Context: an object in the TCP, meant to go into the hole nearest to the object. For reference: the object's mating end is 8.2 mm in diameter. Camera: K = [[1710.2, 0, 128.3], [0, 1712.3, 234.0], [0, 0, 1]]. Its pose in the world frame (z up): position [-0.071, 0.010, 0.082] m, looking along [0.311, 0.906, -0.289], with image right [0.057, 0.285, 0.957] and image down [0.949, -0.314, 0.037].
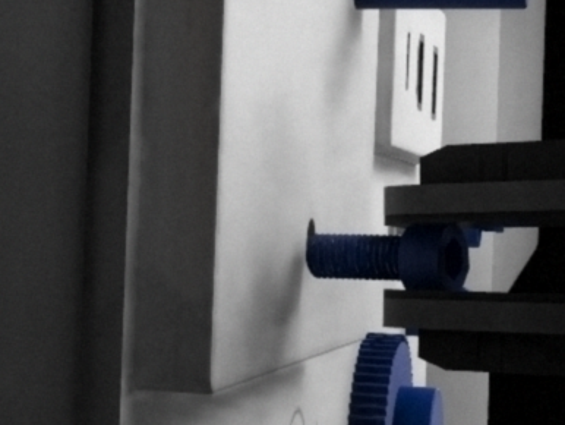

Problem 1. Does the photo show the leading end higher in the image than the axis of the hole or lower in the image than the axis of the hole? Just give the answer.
Lower
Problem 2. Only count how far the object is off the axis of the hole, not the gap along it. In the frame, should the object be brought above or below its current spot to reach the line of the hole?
Above
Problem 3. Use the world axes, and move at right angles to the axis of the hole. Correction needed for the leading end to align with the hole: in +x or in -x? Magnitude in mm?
+x, 0.9 mm
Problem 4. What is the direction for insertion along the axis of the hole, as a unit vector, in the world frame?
[0.00, 0.00, -1.00]
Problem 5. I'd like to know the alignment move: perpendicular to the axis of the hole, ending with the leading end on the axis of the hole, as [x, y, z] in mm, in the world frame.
[0.9, 9.9, 0.0]
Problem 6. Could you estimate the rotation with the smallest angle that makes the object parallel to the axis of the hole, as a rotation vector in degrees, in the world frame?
[-18, 7, 0]
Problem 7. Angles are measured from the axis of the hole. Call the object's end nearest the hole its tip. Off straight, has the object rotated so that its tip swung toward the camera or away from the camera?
Away from the camera
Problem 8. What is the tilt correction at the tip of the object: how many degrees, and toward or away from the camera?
20° toward the camera
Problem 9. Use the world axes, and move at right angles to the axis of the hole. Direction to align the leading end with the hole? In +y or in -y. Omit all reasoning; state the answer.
+y
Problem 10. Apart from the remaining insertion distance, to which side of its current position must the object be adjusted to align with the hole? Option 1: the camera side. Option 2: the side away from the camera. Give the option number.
2
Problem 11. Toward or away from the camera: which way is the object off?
Toward the camera
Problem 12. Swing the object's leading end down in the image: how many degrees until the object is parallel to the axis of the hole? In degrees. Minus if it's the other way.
-1
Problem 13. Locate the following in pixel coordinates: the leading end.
[316, 255]
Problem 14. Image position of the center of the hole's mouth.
[311, 242]
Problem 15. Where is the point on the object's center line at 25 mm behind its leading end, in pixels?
[439, 258]
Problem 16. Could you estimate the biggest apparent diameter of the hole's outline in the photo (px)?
46 px
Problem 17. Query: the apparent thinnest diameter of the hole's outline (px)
9 px
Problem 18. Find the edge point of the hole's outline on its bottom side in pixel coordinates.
[310, 266]
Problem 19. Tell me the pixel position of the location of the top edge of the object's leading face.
[316, 233]
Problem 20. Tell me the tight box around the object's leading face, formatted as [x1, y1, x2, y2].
[304, 233, 327, 278]
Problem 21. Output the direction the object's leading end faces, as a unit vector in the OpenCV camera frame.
[-0.80, -0.01, 0.59]
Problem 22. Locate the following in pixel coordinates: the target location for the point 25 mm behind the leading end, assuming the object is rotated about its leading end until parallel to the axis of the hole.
[452, 261]
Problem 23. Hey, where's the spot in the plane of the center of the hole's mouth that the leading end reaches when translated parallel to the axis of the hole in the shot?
[301, 255]
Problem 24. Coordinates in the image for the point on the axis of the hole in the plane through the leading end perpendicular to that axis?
[326, 243]
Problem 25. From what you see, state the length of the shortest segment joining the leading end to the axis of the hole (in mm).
10.0 mm
